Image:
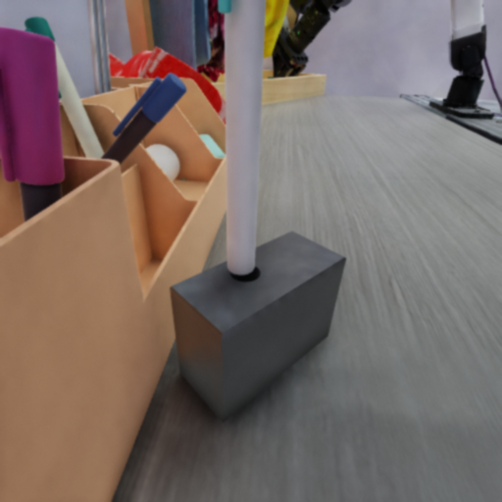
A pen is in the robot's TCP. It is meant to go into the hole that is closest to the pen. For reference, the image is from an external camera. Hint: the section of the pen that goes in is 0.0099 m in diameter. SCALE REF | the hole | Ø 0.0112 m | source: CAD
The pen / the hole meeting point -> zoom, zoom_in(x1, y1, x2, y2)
zoom_in(150, 200, 300, 350)
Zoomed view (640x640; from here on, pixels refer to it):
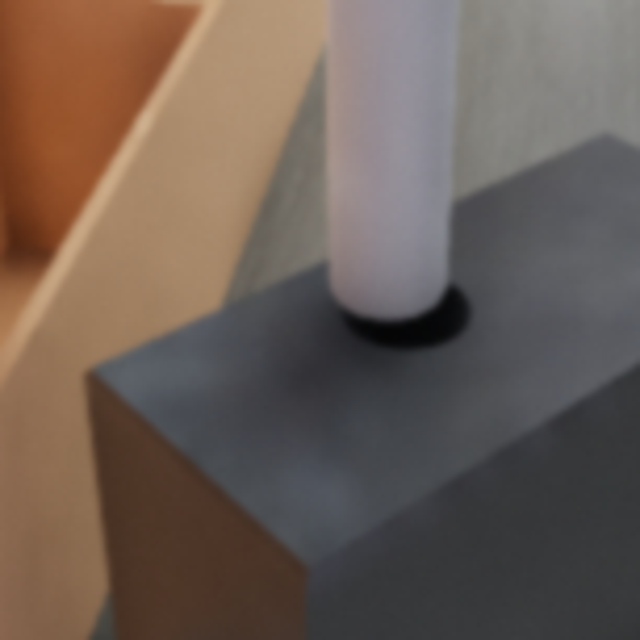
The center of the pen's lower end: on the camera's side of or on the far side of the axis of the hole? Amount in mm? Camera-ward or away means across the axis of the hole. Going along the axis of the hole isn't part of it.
Far side, 0.6 mm
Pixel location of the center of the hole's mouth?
(405, 309)
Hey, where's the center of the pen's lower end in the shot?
(388, 291)
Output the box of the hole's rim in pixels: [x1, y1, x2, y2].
[339, 271, 471, 349]
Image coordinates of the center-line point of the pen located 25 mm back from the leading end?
(392, 23)
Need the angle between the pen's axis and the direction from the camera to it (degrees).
54.9°
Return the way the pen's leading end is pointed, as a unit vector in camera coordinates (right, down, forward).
[-0.03, 0.85, 0.53]
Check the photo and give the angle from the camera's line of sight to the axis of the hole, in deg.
53.9°
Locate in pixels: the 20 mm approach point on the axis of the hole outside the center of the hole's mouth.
(413, 102)
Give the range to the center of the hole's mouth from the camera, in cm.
11.9 cm
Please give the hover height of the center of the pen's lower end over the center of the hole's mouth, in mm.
1.3 mm
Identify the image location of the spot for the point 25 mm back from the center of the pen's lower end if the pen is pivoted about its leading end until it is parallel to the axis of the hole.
(395, 23)
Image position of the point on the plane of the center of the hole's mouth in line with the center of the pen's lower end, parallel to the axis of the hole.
(387, 304)
